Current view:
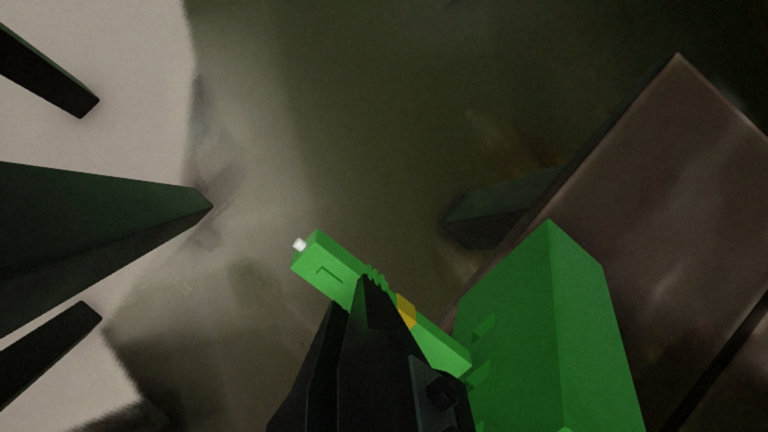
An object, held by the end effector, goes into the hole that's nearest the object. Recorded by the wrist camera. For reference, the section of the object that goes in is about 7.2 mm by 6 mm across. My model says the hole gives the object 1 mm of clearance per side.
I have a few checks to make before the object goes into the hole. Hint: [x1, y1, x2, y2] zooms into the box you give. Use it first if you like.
[390, 292, 530, 432]
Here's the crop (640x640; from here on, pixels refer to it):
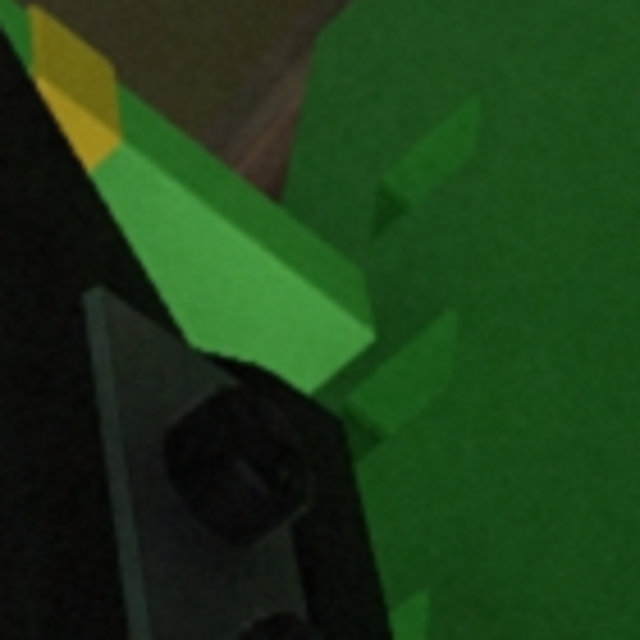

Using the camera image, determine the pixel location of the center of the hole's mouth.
[395, 391]

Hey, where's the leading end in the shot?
[326, 344]

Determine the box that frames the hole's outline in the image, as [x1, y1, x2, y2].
[330, 300, 459, 485]

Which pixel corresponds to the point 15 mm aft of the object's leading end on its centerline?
[124, 191]

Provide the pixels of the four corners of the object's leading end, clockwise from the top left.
[272, 348], [366, 268], [382, 339], [285, 421]

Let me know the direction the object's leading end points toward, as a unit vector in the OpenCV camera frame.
[0.74, 0.60, 0.30]

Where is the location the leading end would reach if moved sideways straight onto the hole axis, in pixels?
[341, 345]

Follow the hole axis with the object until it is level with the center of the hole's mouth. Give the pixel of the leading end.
[379, 390]

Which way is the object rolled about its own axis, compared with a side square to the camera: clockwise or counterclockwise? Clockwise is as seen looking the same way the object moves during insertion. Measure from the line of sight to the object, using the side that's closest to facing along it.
Clockwise

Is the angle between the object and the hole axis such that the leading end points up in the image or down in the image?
Up

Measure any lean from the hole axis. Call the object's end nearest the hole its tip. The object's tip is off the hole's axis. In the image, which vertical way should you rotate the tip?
Down

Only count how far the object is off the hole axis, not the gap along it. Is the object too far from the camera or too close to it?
Too far from the camera, by 2.1 mm.

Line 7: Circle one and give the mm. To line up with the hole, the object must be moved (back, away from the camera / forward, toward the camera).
Forward, toward the camera, 2.1 mm

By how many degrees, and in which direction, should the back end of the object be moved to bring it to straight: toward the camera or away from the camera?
13°, away from the camera

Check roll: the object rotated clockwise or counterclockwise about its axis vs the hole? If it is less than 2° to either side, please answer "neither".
Counterclockwise

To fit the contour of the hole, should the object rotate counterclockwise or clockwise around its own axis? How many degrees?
Clockwise, 5°
